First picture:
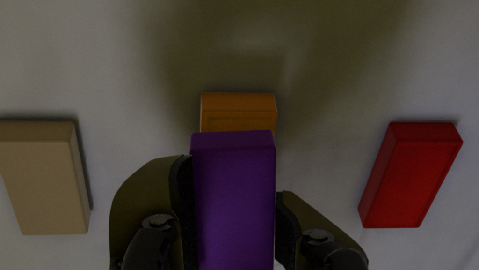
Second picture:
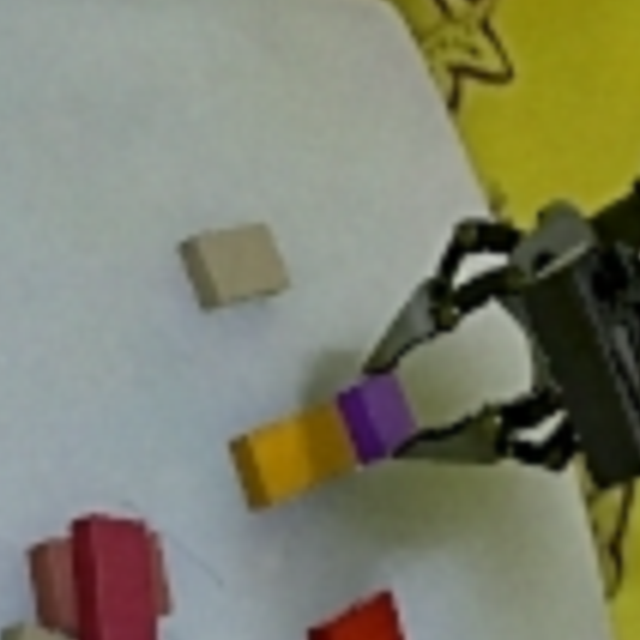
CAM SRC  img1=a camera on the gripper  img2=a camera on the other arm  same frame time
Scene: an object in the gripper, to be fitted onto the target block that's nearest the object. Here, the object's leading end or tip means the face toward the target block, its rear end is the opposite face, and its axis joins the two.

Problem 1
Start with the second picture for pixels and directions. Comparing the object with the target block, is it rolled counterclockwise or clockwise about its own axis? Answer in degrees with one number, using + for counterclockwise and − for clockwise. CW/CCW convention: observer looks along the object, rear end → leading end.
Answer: 4
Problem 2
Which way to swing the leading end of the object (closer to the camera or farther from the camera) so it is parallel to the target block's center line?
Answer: farther
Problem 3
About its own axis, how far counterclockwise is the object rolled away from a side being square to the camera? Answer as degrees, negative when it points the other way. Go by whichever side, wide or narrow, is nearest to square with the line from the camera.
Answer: 3
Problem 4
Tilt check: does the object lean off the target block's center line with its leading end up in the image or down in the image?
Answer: down
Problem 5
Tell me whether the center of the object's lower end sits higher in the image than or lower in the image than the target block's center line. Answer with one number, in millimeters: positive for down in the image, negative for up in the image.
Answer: -2.4
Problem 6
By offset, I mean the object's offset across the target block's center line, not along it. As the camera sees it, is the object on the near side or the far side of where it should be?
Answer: the far side
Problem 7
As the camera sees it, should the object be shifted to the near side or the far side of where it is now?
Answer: the near side
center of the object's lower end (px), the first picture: [233, 197]
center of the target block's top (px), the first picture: [232, 190]
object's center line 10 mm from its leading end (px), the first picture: [234, 213]
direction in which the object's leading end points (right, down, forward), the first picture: [-0.06, -0.51, 0.86]
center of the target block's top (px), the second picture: [313, 447]
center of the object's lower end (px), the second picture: [365, 419]
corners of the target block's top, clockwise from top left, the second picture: [246, 432], [349, 393], [372, 460], [271, 506]
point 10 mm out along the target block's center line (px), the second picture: [330, 440]
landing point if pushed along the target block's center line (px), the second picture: [332, 432]
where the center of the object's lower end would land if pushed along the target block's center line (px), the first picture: [229, 160]
